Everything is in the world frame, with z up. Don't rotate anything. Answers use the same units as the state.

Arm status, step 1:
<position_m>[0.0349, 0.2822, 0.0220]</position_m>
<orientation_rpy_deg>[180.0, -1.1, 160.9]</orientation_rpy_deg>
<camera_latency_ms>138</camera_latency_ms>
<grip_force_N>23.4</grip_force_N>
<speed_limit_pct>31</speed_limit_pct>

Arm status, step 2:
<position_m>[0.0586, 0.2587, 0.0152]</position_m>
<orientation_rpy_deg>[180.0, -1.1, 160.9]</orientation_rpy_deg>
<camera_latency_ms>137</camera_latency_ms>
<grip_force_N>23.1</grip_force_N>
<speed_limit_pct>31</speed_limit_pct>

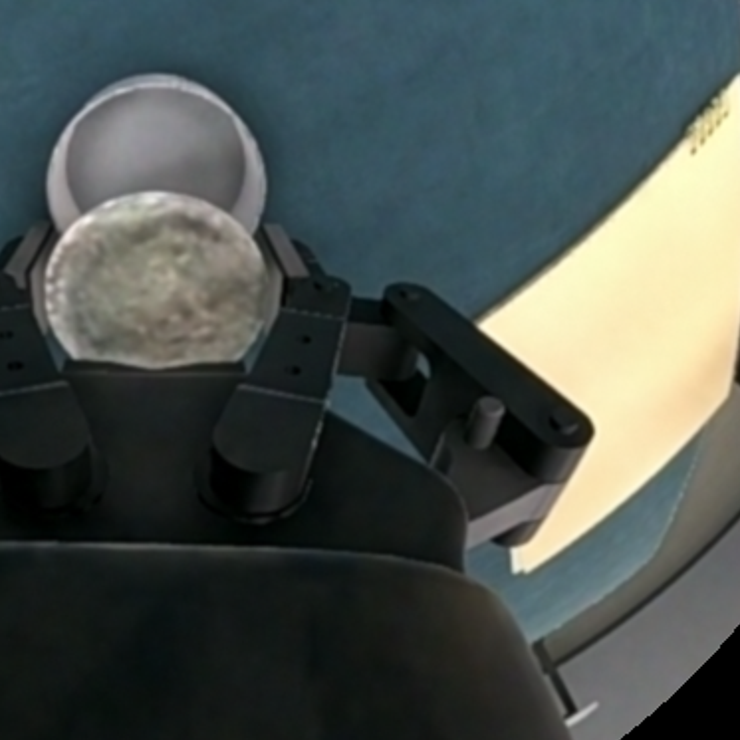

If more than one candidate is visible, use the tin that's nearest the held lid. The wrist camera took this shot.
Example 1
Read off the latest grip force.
23.1 N
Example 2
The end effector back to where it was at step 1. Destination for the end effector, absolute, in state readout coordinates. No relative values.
[0.0349, 0.2822, 0.0220]
